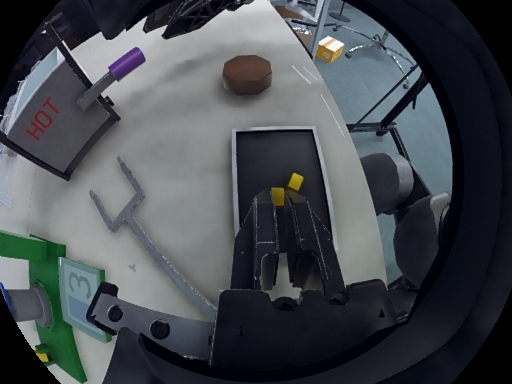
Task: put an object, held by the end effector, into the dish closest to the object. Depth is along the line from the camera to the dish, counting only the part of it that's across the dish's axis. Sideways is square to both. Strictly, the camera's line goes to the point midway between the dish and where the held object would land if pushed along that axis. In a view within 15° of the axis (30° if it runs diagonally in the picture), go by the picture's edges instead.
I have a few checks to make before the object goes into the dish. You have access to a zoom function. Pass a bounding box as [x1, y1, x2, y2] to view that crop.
[170, 40, 480, 350]
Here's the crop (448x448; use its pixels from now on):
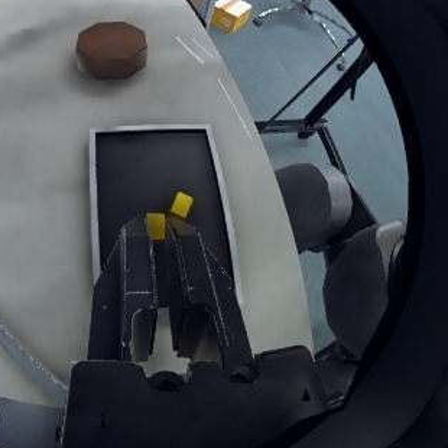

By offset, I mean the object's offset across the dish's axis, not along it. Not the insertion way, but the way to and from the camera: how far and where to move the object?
12.3 mm farther from the camera

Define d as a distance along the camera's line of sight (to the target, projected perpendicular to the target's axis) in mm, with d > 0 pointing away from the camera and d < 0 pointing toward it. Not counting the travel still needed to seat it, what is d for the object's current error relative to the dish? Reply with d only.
-12.3

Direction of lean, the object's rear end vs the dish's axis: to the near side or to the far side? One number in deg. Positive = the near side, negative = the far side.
6

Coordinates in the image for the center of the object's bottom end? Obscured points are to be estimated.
[154, 230]

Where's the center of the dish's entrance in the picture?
[162, 208]

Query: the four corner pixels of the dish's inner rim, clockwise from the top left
[94, 131], [206, 128], [237, 298], [101, 313]

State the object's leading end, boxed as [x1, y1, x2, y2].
[144, 217, 164, 243]

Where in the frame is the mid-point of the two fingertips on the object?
[154, 221]

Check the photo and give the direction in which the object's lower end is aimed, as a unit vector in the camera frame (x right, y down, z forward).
[0.04, 0.20, 0.98]

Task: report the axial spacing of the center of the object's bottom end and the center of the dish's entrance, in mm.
5.4

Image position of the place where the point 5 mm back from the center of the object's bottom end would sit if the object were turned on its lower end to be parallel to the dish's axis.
[155, 227]

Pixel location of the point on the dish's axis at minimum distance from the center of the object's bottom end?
[164, 204]

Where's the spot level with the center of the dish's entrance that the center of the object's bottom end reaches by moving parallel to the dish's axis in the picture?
[152, 233]

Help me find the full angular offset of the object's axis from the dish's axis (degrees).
6
